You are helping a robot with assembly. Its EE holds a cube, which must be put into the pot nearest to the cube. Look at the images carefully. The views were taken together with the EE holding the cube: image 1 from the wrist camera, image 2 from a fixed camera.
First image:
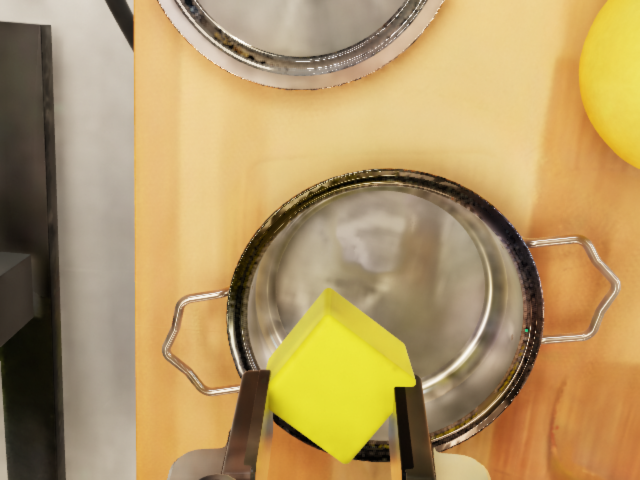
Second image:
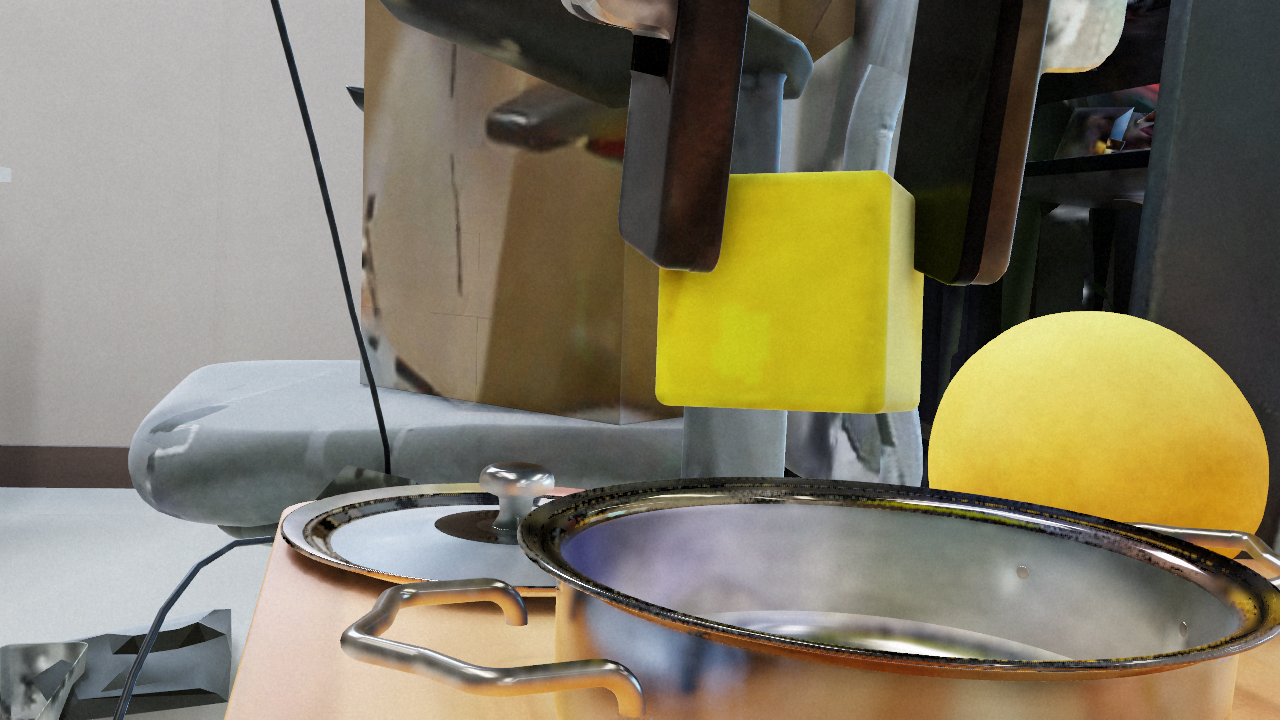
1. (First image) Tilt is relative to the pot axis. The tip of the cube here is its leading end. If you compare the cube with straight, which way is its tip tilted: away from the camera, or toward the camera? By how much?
Away from the camera, 6 degrees
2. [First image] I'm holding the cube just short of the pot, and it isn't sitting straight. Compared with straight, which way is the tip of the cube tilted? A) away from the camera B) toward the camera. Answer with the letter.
A
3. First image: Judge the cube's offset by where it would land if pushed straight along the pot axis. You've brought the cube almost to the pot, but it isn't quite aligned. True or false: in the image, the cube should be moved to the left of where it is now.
False
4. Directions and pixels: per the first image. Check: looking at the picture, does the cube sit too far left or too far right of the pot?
Too far left
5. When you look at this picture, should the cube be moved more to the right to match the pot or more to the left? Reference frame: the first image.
right
